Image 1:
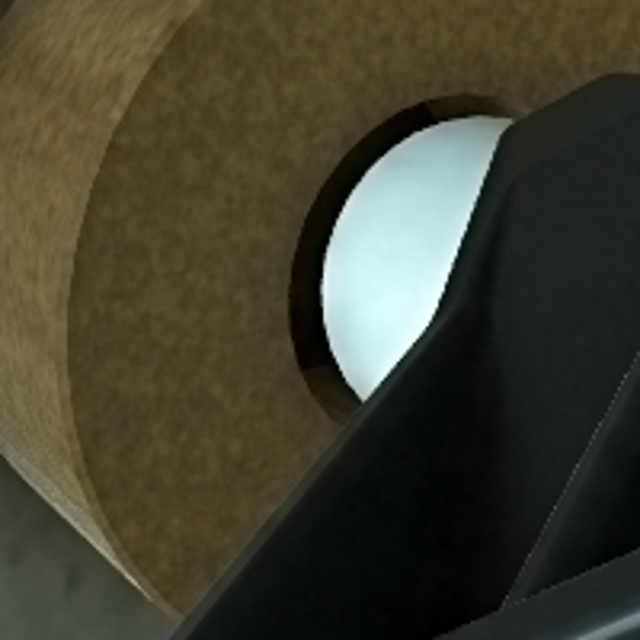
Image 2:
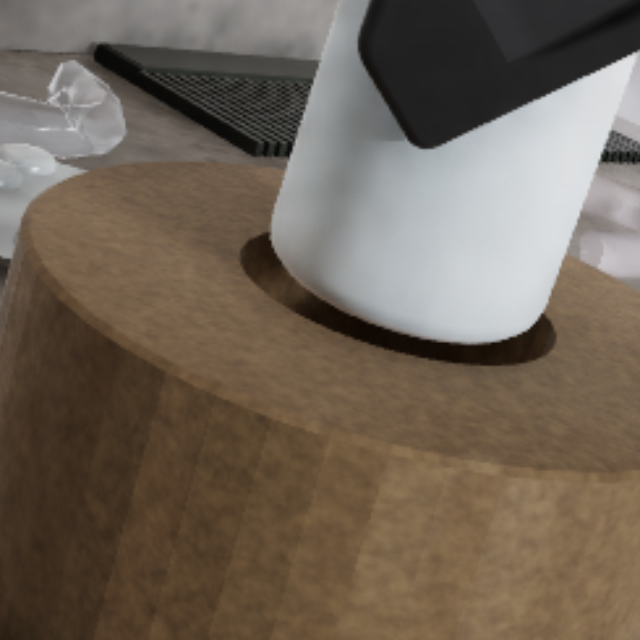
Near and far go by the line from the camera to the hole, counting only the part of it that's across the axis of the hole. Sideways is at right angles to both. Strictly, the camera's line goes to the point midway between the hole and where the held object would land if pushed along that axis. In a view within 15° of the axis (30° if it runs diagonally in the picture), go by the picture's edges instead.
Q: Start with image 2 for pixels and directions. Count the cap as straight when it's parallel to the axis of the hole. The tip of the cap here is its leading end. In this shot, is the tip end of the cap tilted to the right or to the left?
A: It's tilted to the left.
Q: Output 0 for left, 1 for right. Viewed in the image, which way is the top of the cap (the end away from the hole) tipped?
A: 1
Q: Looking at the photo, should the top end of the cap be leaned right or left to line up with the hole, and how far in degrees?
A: Left, 2°
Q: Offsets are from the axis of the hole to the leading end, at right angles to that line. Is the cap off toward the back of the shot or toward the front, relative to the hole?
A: Toward the front
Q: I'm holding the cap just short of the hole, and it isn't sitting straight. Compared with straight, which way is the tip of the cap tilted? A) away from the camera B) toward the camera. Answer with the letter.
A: A
